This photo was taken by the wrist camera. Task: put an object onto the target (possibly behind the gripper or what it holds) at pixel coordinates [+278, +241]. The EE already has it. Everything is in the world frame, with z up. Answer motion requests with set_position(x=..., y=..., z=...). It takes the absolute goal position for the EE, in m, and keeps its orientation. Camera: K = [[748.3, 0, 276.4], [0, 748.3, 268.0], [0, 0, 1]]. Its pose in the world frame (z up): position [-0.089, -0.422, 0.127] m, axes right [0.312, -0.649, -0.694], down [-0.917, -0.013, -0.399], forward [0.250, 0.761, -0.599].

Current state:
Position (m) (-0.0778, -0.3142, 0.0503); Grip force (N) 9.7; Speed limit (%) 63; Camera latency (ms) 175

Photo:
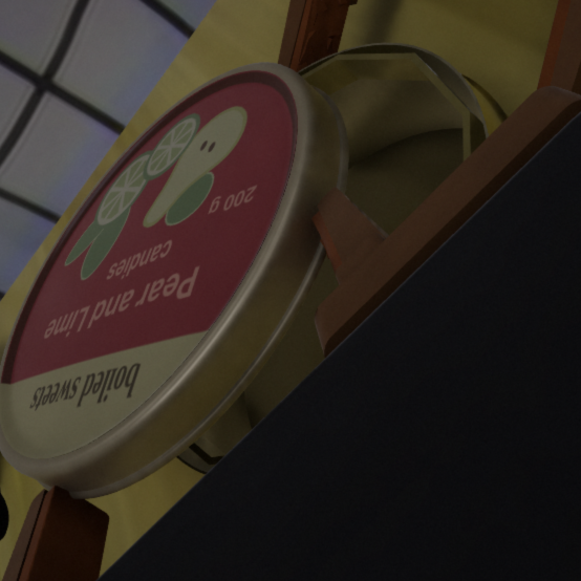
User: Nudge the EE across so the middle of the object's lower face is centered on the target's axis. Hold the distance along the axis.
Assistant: set_position(x=-0.0665, y=-0.3345, z=0.0503)
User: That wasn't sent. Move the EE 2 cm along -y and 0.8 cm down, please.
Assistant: set_position(x=-0.0778, y=-0.3342, z=0.0423)
